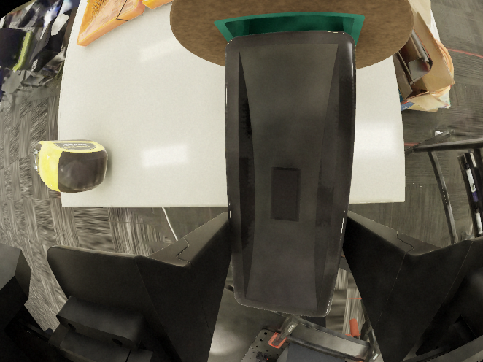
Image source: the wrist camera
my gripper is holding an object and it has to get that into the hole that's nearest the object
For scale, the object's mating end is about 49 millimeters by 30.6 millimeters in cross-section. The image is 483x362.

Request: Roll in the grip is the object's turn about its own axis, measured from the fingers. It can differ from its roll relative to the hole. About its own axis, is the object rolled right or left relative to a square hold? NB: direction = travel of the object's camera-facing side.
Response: left
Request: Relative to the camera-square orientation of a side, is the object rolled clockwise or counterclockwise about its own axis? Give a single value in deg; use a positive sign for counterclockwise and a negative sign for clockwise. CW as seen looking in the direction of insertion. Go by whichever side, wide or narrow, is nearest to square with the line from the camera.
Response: 8
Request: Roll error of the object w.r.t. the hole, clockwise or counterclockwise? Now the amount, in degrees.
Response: counterclockwise, 5°
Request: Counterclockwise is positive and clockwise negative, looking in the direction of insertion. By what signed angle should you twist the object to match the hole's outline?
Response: -5°
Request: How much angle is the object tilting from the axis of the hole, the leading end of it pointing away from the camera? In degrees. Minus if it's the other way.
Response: -9
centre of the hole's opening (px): (292, 36)
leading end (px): (294, 42)
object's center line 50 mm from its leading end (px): (293, 159)
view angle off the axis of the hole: 59°
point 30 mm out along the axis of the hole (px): (292, 100)
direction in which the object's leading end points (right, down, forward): [0.00, -0.95, -0.30]
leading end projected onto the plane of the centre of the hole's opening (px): (294, 35)
